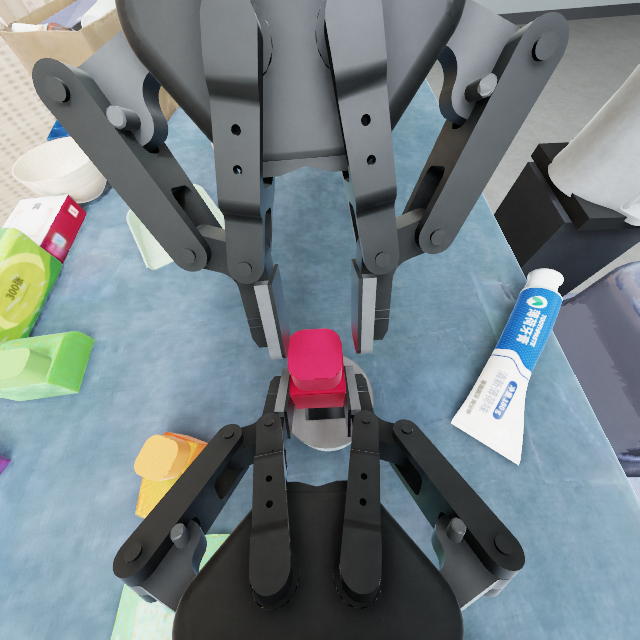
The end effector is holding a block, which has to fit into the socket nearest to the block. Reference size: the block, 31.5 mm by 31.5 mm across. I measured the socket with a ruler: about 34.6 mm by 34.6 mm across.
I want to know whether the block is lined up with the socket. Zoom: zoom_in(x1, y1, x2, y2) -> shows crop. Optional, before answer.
zoom_in(250, 310, 370, 430)
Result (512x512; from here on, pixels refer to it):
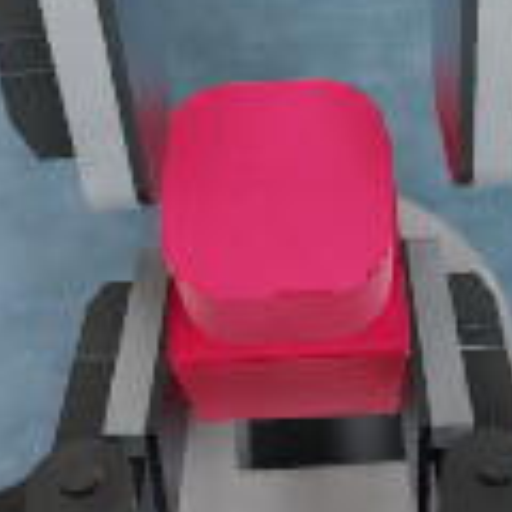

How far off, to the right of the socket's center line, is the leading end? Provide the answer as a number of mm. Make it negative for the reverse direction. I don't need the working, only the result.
-4

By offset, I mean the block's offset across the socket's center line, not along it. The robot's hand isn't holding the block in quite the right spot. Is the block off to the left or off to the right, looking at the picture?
It's off to the left.

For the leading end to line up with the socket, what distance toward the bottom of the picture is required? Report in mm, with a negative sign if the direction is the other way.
1

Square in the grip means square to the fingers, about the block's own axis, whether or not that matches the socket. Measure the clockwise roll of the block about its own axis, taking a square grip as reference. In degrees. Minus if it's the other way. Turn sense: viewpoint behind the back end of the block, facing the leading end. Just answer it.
-1.5

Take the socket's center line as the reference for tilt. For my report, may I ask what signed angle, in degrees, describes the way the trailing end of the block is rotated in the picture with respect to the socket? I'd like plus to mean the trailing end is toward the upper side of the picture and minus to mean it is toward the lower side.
+1.8°

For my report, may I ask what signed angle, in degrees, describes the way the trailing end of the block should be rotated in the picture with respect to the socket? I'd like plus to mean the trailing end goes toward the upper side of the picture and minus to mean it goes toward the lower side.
-1.8°
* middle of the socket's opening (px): [325, 369]
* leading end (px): [294, 319]
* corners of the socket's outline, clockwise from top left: [231, 285], [408, 273], [427, 460], [236, 472]
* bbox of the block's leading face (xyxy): [198, 223, 399, 424]
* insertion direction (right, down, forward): [0.04, 0.47, 0.88]
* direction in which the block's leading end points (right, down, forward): [0.04, 0.50, 0.87]
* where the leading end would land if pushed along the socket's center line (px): [302, 363]
